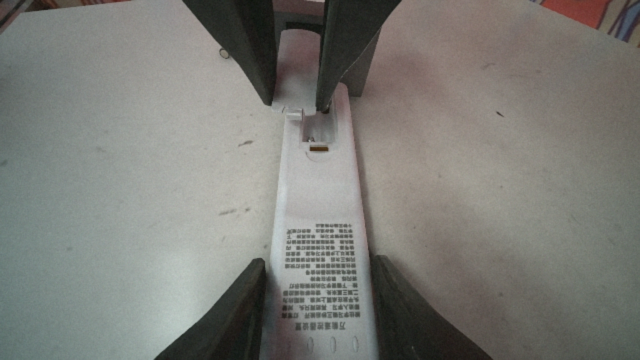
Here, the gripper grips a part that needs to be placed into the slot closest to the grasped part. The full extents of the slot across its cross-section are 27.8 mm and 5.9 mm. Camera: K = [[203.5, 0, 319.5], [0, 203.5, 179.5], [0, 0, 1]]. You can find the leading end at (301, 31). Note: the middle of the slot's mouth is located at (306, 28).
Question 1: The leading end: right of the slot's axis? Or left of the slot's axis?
left
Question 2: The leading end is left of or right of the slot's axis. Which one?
left
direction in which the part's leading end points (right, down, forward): [0.05, -0.96, 0.27]
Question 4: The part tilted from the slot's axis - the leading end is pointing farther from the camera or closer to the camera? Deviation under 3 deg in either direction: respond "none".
closer
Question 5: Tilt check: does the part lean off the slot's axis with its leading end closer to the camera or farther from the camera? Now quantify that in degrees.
closer, 16 deg
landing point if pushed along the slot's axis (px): (302, 25)
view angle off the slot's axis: 22 deg
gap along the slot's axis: 8.7 mm
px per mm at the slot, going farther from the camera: 1.7
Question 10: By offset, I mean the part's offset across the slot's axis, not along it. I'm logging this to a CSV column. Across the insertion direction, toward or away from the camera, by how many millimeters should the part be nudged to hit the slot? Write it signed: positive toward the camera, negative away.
-1.2
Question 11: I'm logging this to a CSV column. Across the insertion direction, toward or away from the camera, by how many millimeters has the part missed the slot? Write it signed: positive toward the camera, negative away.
1.2
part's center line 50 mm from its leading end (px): (295, 96)
